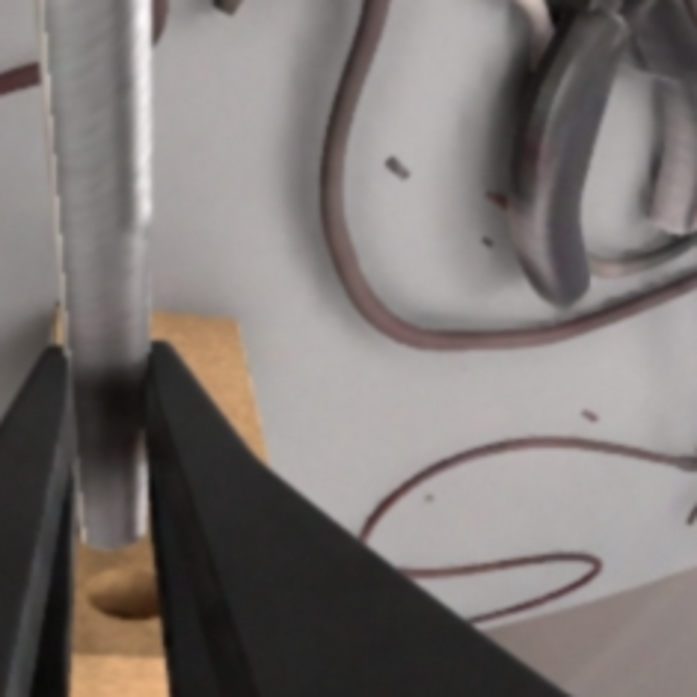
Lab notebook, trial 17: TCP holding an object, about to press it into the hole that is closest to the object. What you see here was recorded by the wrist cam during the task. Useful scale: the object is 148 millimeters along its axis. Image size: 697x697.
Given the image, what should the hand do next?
Swing the object's back end 9° right and 8° to the far side, pivoting on its leading end. Shift the object 5.9 mm right and 7.4 mm to the near side. Then guide it straight in.
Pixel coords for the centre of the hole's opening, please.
[129, 594]
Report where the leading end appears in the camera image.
[111, 540]
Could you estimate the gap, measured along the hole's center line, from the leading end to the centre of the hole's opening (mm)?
2.7 mm
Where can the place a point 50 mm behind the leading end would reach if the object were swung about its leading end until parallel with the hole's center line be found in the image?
[182, 319]
